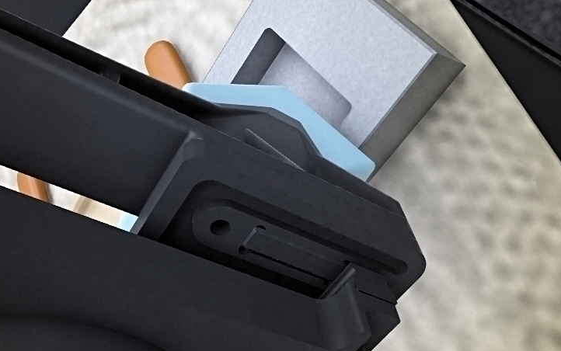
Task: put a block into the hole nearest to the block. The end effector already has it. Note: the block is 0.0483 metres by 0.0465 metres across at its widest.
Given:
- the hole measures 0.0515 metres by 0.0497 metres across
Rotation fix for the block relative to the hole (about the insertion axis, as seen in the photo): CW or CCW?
CW
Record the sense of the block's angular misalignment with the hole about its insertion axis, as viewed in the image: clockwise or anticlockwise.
anticlockwise
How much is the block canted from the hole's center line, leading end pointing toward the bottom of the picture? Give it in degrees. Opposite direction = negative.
-4
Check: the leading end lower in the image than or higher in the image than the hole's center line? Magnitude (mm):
lower, 21.7 mm
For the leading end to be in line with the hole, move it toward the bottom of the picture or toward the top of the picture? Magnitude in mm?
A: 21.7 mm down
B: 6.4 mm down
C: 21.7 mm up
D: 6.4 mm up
C
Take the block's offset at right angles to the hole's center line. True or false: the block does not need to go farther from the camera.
False
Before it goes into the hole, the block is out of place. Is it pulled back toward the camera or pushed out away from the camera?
Pulled back
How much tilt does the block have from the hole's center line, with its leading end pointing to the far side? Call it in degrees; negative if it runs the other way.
2
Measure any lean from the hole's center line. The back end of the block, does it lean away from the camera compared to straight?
No
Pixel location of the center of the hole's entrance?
(273, 114)
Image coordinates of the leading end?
(297, 171)
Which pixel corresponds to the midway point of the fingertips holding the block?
(241, 175)
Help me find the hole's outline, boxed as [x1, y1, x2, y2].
[206, 24, 354, 204]
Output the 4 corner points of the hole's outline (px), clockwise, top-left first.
(267, 24), (354, 106), (279, 204), (206, 121)
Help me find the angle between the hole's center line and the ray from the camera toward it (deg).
36°
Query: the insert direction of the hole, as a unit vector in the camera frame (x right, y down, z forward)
[0.55, -0.03, 0.83]
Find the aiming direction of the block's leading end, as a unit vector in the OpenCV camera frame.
[0.52, -0.11, 0.85]
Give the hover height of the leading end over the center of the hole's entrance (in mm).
3.0 mm
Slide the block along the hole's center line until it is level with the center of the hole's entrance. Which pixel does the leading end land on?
(301, 170)
